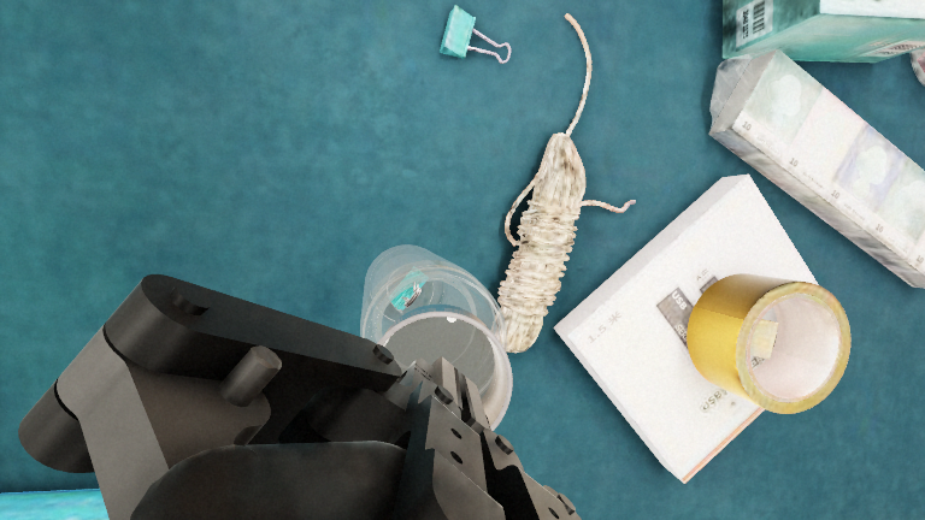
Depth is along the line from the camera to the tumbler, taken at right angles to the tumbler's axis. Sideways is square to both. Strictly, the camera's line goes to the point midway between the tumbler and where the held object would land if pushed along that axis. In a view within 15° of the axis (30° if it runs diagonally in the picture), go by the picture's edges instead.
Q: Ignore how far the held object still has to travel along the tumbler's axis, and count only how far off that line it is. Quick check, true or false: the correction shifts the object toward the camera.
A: True
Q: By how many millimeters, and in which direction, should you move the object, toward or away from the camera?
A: 1.7 mm toward the camera
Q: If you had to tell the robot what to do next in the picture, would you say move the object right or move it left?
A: I'd say move it right.
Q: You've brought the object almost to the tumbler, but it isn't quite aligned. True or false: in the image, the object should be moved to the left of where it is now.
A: False
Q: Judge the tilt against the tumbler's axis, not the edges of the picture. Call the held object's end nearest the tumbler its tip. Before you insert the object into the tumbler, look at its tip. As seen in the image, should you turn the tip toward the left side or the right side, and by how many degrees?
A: The left side, 7 degrees
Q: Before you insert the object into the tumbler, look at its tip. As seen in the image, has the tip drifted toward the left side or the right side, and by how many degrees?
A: The right side, 7 degrees
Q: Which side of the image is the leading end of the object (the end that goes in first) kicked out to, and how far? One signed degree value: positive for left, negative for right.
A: -7°
